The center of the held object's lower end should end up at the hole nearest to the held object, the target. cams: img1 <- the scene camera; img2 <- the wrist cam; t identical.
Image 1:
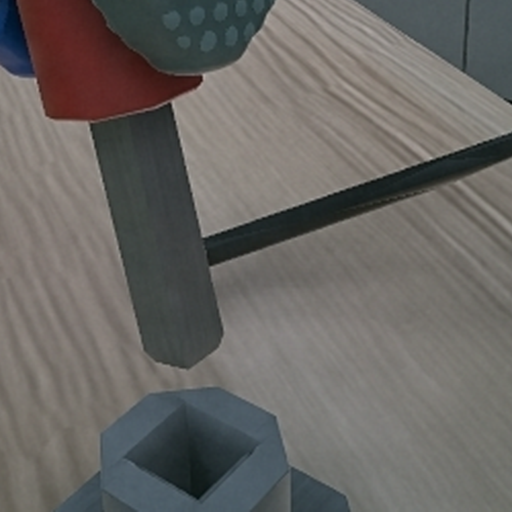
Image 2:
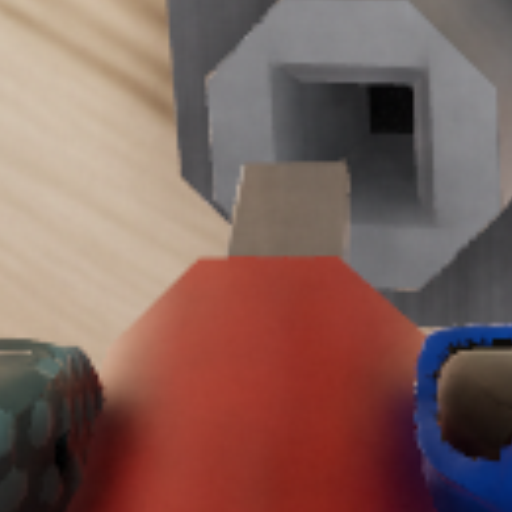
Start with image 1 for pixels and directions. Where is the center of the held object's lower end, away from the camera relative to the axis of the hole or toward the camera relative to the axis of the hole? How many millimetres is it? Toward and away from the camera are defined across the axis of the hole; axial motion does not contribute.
away, 0.3 mm
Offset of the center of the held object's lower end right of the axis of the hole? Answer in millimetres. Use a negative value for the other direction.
-0.1
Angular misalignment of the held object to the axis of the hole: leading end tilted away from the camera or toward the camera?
toward
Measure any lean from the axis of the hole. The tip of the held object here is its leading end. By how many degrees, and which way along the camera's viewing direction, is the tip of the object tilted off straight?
12.5° toward the camera
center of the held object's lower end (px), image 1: (187, 356)
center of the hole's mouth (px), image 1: (192, 450)
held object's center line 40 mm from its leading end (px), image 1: (115, 51)
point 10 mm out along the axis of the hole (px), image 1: (189, 388)
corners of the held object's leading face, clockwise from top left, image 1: (148, 365), (186, 338), (226, 347), (188, 375)
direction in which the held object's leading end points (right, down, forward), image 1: [0.22, 0.96, 0.15]
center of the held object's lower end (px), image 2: (297, 203)
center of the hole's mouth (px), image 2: (352, 145)
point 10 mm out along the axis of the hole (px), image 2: (314, 182)
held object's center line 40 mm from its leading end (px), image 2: (269, 446)
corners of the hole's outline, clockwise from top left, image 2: (275, 69), (423, 74), (428, 221), (284, 215)
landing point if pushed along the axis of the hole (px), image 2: (355, 147)
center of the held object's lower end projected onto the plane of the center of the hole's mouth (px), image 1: (191, 448)
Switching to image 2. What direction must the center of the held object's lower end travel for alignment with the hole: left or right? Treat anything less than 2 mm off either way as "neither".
neither
